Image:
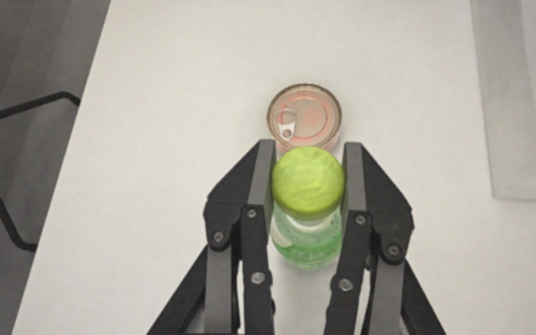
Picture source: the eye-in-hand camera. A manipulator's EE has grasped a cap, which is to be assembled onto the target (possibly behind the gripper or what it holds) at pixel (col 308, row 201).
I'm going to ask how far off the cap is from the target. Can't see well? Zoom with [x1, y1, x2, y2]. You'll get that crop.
[230, 130, 370, 270]
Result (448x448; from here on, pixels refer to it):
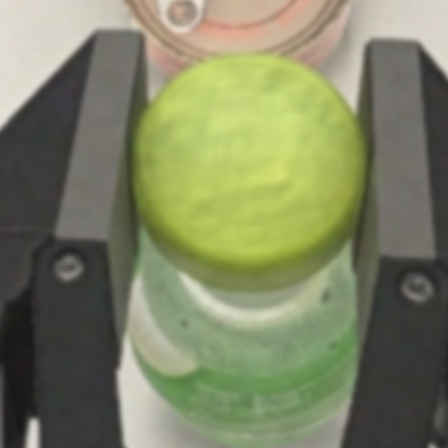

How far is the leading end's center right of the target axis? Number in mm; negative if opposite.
0

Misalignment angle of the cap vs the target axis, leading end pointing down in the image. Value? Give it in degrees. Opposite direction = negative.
5

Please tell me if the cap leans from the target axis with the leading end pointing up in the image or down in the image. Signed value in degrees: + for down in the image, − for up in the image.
5

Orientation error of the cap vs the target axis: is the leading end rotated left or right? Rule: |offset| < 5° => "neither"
neither

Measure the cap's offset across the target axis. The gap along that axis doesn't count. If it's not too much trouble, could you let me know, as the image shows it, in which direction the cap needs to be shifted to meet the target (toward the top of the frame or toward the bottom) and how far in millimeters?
Toward the top of the frame, 6 mm

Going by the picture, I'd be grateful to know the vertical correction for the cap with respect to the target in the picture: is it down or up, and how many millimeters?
Up, 6 mm

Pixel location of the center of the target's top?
(252, 230)

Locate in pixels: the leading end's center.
(248, 183)

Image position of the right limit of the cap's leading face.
(363, 180)

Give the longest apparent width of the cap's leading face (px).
229 px

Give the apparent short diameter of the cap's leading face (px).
213 px

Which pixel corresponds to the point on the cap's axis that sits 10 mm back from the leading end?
(247, 157)

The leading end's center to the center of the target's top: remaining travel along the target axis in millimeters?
Can't tell exactly from nearly end-on: probably 53 to 75 mm. A side view would help.

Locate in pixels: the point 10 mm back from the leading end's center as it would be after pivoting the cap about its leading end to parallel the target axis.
(247, 163)

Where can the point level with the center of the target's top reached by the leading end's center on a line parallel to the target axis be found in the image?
(253, 263)
